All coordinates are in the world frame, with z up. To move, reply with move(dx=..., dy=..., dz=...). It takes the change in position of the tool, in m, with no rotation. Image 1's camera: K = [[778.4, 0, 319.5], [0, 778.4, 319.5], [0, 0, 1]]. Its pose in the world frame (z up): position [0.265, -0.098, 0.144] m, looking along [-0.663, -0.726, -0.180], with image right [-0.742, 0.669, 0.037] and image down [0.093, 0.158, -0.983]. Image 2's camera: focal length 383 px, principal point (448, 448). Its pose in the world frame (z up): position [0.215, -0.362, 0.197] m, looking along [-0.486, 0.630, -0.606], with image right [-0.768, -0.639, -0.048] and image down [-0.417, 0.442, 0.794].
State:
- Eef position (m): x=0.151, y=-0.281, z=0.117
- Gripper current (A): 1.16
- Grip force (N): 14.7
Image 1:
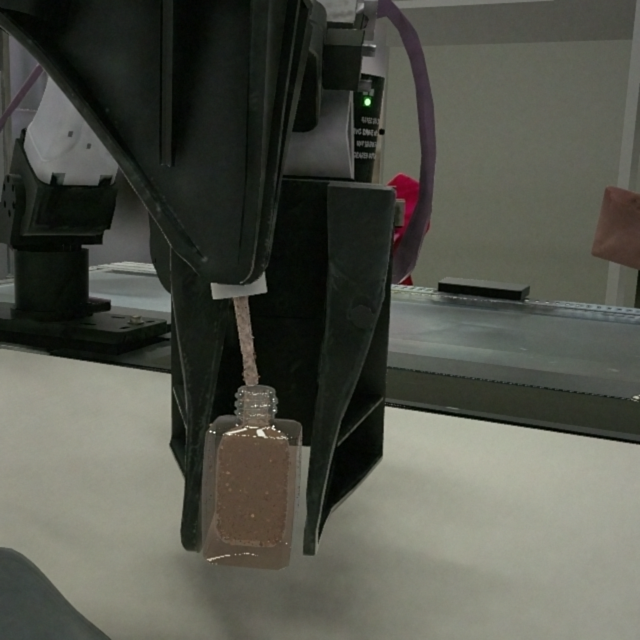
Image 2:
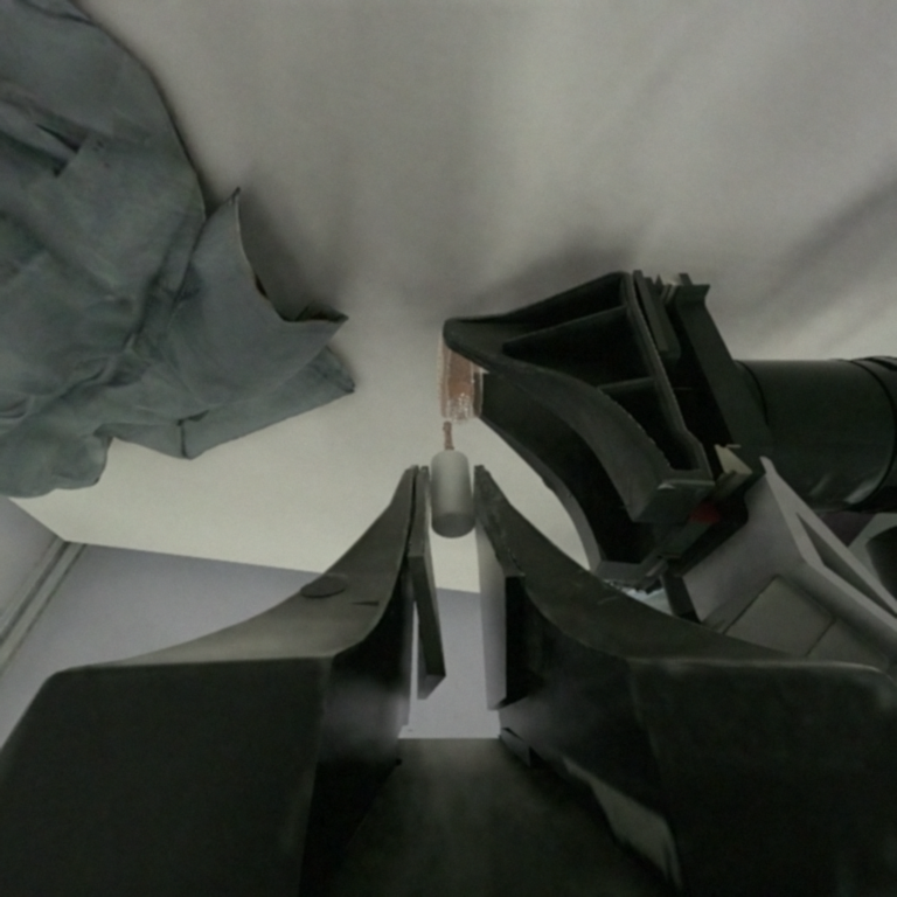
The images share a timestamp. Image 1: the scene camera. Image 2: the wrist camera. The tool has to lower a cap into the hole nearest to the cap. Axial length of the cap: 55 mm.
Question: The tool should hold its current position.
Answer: move(dx=0.000, dy=0.000, dz=0.000)

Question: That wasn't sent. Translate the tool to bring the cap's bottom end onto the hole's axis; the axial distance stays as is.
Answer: move(dx=-0.004, dy=-0.004, dz=0.000)

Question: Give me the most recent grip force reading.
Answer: 14.7 N
